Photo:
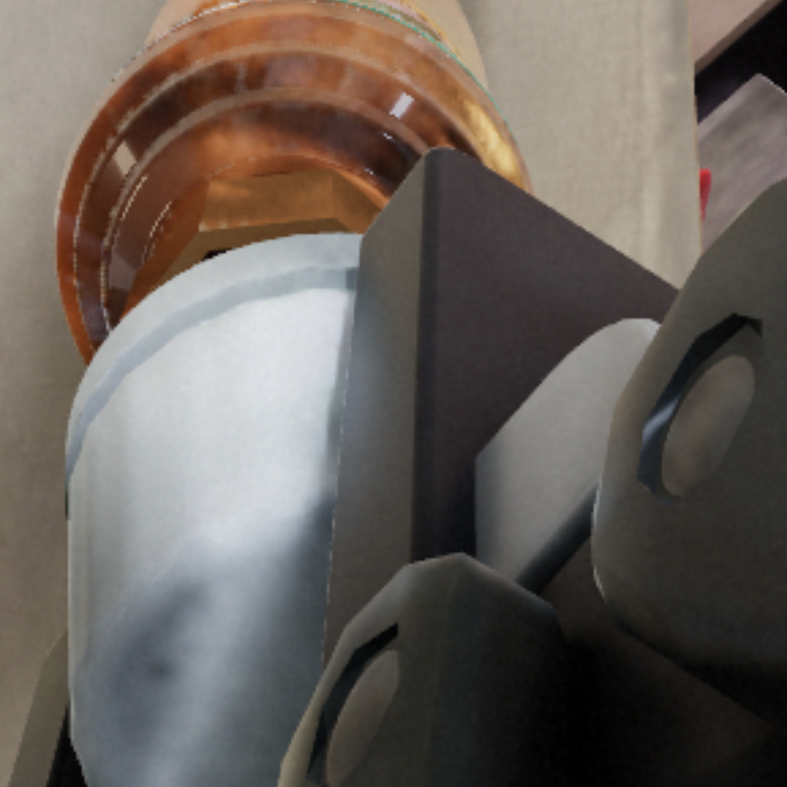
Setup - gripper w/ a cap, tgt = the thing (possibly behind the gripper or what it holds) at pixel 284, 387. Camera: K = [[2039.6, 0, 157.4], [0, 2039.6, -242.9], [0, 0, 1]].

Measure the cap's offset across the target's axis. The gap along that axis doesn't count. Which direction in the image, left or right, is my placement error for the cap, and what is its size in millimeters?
Right, 2.6 mm

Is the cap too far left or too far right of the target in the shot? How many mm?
Right, 2.6 mm

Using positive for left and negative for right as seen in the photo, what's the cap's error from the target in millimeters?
-2.6 mm

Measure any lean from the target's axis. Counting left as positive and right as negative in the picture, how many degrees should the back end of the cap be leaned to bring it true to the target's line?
5°

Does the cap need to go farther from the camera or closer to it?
Farther from the camera, by 3.9 mm.

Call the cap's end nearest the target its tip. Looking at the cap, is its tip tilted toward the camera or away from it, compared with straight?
toward
